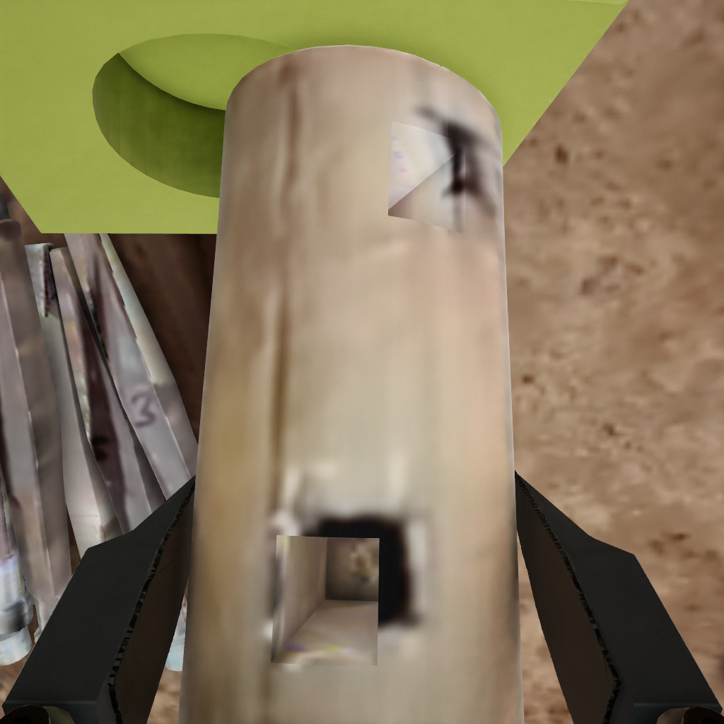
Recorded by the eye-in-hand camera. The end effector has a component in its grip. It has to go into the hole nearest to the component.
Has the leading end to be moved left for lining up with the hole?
yes
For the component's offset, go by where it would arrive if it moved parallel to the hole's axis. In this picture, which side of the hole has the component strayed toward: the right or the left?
It has strayed toward the right.
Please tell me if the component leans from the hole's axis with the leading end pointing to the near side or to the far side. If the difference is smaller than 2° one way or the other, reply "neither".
neither
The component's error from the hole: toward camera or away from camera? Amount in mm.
Toward camera, 7.2 mm.
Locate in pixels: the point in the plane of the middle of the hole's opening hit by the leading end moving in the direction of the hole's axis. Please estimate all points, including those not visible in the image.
(356, 111)
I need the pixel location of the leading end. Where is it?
(358, 136)
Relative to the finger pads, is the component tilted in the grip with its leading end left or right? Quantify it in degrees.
0.3° right
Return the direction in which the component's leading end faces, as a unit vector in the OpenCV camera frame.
[0.02, -0.98, 0.21]
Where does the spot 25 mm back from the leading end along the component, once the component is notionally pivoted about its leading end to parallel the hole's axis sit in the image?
(367, 235)
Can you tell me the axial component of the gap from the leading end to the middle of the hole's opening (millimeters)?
6.7
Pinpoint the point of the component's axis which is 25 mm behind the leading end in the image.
(356, 236)
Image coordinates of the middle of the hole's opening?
(233, 133)
